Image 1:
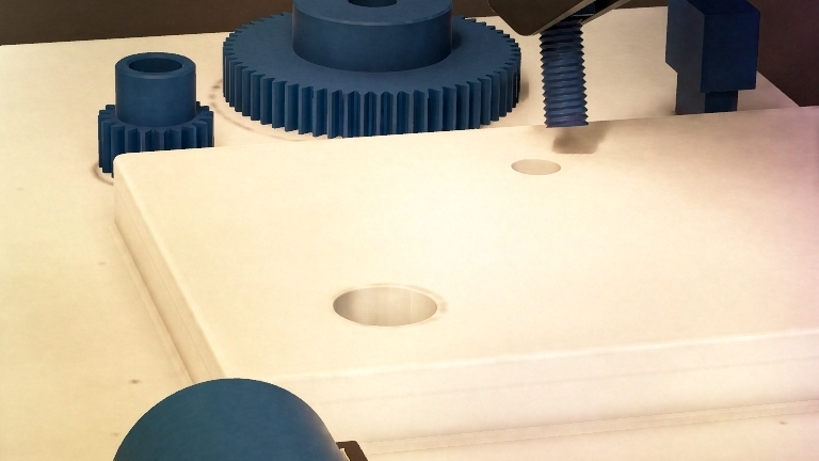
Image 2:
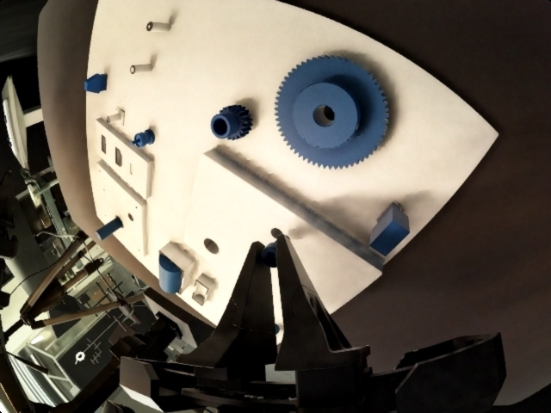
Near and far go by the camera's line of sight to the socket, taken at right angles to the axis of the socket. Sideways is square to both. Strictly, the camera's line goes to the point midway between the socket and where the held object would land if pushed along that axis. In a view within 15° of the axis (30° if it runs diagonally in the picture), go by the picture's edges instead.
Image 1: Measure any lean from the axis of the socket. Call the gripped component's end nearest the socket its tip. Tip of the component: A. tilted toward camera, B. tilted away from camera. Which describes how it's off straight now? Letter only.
A
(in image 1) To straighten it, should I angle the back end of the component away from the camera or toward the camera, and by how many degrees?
Toward the camera, 17 degrees
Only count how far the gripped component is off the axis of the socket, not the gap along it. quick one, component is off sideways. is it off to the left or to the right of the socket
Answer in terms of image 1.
to the right
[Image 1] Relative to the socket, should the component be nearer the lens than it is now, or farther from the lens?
Nearer
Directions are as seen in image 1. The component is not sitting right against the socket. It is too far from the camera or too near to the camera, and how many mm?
Too far from the camera, by 6.3 mm.
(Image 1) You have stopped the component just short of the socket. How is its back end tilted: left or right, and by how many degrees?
Left, 6°
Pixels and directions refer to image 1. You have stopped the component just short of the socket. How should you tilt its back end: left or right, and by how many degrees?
Right, 6°
